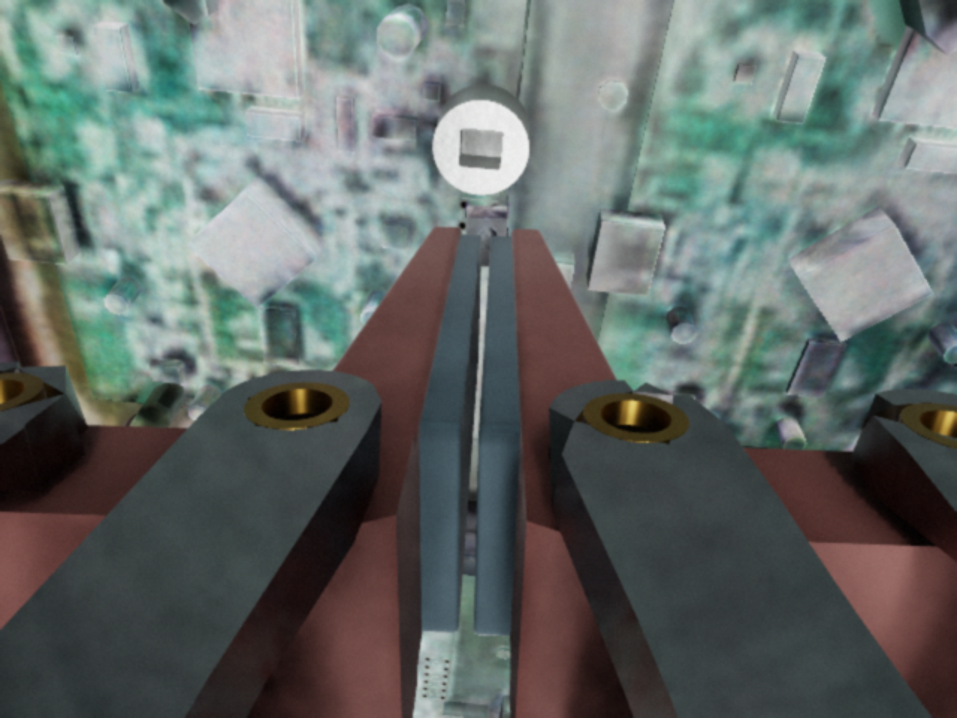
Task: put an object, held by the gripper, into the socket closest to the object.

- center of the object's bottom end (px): [487, 217]
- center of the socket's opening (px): [480, 149]
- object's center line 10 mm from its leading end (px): [485, 255]
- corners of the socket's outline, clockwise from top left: [460, 127], [503, 131], [500, 170], [458, 166]
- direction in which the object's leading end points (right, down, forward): [0.04, -0.70, 0.72]
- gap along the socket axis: 20 mm
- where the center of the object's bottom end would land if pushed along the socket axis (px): [492, 168]
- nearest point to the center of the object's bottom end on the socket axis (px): [473, 196]
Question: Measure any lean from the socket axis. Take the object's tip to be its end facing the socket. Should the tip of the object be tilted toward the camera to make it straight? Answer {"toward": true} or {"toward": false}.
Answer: {"toward": false}
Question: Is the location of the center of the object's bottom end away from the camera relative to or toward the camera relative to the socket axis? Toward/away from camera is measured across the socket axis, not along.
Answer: away
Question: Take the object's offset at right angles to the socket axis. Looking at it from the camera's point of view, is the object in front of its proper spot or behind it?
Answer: behind
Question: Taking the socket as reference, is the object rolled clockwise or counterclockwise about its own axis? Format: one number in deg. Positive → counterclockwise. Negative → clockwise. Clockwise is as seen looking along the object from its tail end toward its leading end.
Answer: 4
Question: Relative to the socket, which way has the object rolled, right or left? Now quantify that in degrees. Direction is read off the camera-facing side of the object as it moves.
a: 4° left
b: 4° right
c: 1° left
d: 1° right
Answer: a
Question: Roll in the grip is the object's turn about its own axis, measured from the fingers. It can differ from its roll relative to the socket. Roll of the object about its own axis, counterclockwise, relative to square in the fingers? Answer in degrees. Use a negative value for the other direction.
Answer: 1
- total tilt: 9°
